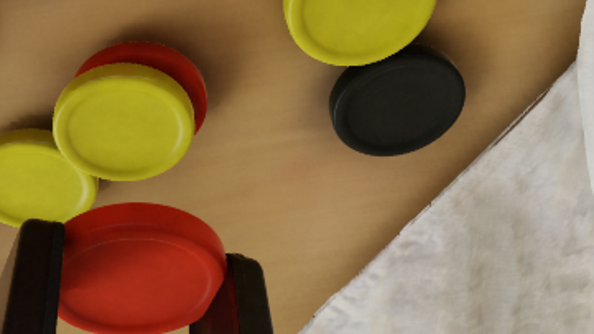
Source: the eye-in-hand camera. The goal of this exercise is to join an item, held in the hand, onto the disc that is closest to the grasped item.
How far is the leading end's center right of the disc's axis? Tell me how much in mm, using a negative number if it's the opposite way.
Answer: 2

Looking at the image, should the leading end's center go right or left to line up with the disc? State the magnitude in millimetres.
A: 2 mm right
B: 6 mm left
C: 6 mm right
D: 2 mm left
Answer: D

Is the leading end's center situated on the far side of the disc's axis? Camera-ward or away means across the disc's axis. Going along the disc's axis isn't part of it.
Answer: no

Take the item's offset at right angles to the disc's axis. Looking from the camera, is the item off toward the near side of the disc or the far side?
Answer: Near side

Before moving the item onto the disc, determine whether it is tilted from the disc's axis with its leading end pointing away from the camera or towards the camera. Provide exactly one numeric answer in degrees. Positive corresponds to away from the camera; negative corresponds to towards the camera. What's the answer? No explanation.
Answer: -1.4

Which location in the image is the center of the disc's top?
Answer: (124, 133)

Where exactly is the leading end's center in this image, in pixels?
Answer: (133, 260)

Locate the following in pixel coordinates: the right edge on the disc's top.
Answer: (195, 133)

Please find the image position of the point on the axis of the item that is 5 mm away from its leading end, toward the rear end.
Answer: (133, 285)

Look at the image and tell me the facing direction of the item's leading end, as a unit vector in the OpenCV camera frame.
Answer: [-0.07, -0.63, 0.77]

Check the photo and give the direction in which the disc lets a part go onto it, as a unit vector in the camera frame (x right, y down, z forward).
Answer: [-0.06, -0.61, 0.79]

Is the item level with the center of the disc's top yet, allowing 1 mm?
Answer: no

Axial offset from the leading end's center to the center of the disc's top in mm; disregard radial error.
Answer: 39 mm

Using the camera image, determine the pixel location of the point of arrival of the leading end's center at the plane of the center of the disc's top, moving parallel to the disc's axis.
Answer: (134, 114)

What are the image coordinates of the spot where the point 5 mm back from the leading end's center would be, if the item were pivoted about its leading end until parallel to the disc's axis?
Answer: (133, 284)

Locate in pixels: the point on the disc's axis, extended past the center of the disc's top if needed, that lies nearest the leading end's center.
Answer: (121, 279)
